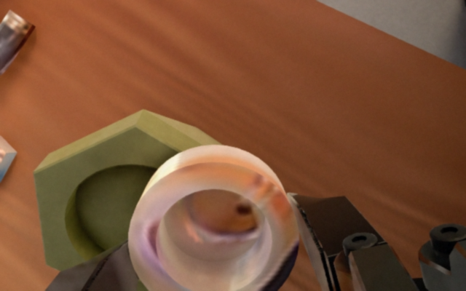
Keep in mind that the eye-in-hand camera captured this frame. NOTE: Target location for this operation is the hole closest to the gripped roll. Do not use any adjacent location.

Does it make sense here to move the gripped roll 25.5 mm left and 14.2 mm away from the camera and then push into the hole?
No. Tilt the gripped roll's tail end 10 degrees away from the camera, pivoting on its leading end. Then make that move, and guide it straight in.
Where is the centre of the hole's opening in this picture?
(137, 227)
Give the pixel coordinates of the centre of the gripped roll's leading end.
(214, 216)
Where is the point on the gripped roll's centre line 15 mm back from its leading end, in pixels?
(214, 237)
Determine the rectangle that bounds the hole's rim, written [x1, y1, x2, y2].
[65, 164, 208, 281]
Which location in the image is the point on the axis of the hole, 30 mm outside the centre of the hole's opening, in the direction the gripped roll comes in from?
(118, 289)
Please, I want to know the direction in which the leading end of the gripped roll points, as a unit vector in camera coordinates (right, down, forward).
[-0.04, -0.25, 0.97]
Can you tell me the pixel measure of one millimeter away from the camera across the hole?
2.3
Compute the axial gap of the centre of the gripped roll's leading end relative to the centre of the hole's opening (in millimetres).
6.7 mm
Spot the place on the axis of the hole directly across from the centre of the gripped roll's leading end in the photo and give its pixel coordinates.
(133, 239)
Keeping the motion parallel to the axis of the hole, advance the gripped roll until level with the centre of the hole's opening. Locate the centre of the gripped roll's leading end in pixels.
(215, 205)
